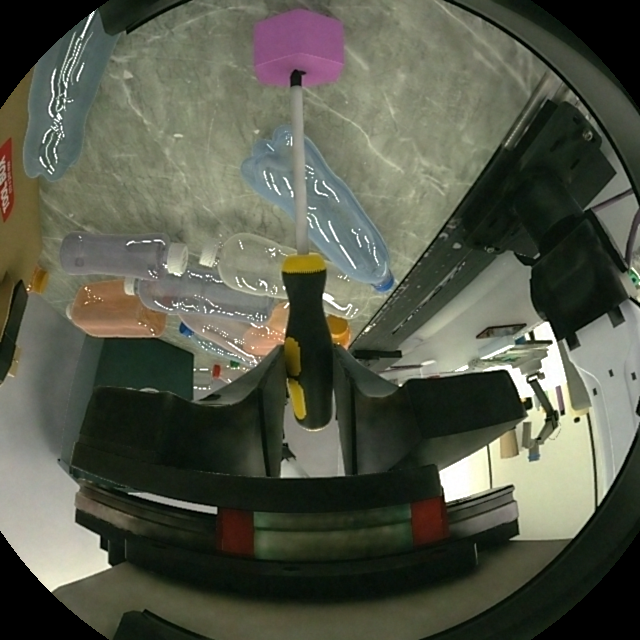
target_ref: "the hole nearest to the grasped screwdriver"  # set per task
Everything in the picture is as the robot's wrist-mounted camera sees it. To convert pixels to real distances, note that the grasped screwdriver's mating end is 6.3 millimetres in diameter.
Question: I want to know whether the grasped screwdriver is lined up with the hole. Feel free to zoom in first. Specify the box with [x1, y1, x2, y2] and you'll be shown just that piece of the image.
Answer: [250, 20, 350, 120]
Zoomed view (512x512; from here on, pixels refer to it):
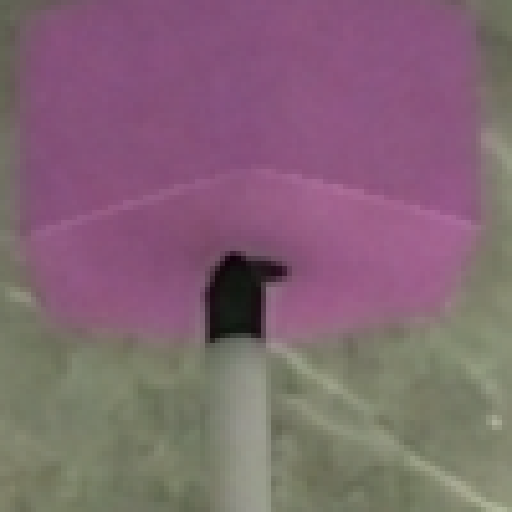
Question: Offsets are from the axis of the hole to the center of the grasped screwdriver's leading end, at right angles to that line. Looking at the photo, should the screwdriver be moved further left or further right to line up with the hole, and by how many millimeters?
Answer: Further right, 1.6 mm
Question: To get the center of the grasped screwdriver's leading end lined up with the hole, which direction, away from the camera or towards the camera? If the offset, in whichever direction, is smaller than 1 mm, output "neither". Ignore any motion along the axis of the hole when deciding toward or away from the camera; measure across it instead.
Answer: away
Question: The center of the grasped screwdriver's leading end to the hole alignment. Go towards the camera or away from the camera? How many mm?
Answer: away, 6.2 mm
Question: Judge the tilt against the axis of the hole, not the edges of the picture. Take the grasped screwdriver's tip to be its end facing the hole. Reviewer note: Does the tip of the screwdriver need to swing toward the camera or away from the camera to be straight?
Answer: The tip needs to swing 8° toward the camera.
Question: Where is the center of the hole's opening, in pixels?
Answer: [249, 272]
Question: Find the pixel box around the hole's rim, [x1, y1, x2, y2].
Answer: [213, 260, 285, 285]
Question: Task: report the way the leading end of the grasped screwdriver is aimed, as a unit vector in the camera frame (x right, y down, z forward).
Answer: [-0.04, -0.93, -0.37]
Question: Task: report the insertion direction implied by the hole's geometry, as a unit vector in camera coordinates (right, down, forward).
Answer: [-0.02, -0.87, -0.50]
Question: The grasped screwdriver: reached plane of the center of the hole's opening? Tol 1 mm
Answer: yes
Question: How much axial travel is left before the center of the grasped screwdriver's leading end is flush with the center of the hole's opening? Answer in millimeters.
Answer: 0.6 mm
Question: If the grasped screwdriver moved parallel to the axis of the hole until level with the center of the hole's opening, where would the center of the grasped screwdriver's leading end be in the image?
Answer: [233, 251]
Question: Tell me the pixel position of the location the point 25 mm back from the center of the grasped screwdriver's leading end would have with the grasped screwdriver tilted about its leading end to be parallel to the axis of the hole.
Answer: [237, 472]
